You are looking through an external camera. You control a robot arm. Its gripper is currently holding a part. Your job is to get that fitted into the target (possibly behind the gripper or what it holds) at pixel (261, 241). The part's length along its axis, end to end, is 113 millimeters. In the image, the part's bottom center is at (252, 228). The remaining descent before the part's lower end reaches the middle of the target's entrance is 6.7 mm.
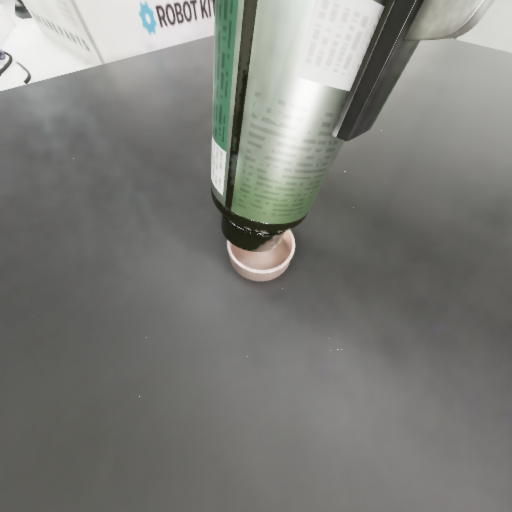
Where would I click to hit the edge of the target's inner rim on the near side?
(259, 270)

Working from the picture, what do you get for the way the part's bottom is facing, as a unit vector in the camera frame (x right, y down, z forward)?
[-0.20, 0.63, 0.75]

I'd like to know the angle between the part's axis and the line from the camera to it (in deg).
48.9

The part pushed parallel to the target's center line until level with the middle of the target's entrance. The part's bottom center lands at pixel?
(252, 233)

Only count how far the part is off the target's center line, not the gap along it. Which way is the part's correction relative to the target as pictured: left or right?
Right

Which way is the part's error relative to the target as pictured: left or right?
Left

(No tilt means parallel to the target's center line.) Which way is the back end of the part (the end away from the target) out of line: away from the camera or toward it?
Away from the camera

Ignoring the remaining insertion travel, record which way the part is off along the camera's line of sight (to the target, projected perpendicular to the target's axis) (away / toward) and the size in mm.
Away, 7 mm

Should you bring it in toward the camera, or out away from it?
In toward the camera

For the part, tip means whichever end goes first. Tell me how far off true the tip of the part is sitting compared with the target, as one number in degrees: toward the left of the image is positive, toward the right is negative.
9.3°

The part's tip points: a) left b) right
a

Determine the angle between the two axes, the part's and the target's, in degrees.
14.8
